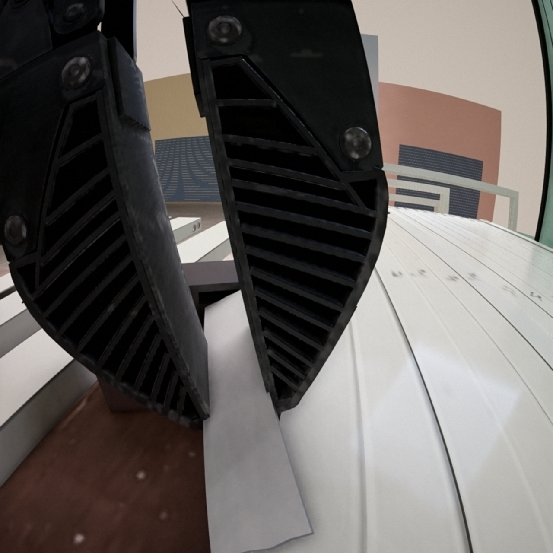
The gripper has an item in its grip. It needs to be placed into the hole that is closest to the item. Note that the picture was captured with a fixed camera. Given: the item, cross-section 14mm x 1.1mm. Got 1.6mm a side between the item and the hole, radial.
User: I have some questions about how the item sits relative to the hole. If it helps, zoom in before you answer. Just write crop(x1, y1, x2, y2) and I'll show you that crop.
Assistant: crop(180, 250, 320, 390)
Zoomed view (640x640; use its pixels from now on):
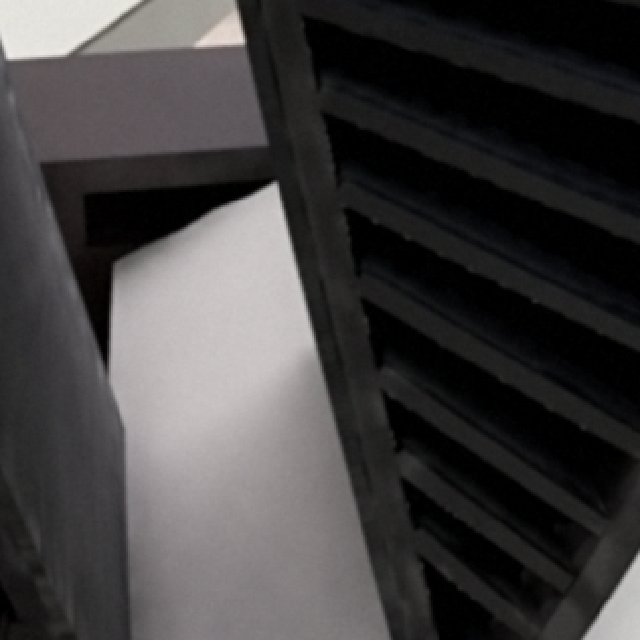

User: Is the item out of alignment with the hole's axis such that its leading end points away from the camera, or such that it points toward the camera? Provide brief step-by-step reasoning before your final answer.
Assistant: Leading end at (201, 225)
30 mm back along its center line: (226, 467)
If it were straight, that would be at (270, 469)
The difference has a component of 12.6 px toward the camera
At about 15.37 px/mm, that's 12.6 / 15.37 = 0.8 mm
Its tail end leans asin(0.8 / 30) = 2° that way, so its leading end points away from the camera
Final answer: away

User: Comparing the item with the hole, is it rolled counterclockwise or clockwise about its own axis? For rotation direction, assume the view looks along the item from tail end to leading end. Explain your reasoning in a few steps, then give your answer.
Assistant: Across its leading end, its midline runs from (117, 267) to (288, 181)
Matched to the hole, that would run from (104, 229) to (298, 220)
So it's rolled about 26° counterclockwise
Final answer: counterclockwise

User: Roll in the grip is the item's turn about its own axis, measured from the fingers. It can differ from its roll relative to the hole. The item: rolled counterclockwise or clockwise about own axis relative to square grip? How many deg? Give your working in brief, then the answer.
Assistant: Across its leading end, its midline runs from (117, 267) to (288, 181)
Square in the fingers, that would run from (108, 247) to (296, 202)
So it's rolled about 14° counterclockwise
Final answer: counterclockwise, 14°

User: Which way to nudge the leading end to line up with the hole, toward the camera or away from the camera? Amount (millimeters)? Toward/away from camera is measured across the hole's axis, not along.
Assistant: toward, 0.1 mm

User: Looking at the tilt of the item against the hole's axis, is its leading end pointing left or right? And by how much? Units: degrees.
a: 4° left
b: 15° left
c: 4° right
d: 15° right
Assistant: c

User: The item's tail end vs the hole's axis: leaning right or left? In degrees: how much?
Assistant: left, 4°
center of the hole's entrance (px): (201, 211)
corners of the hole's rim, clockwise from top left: (81, 193), (317, 174), (317, 228), (86, 248)
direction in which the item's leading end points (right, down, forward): [-0.20, -0.35, 0.92]
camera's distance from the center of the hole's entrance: 9.7 cm
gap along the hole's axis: 2.0 mm
